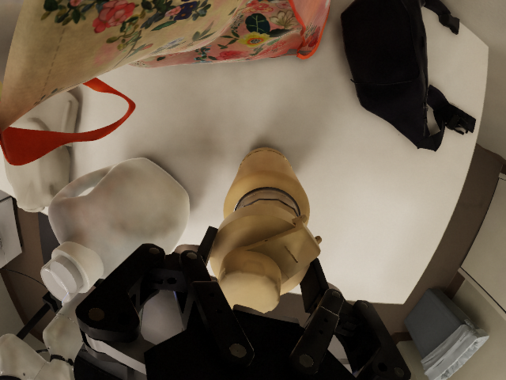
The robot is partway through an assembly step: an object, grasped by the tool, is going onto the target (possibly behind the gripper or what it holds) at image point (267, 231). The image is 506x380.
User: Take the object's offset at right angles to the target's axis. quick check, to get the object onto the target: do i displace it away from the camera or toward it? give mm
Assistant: away from the camera, 3.7 mm
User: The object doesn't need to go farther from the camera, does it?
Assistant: Yes, it does.
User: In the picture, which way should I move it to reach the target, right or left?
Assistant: right
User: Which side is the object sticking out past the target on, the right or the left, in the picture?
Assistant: left
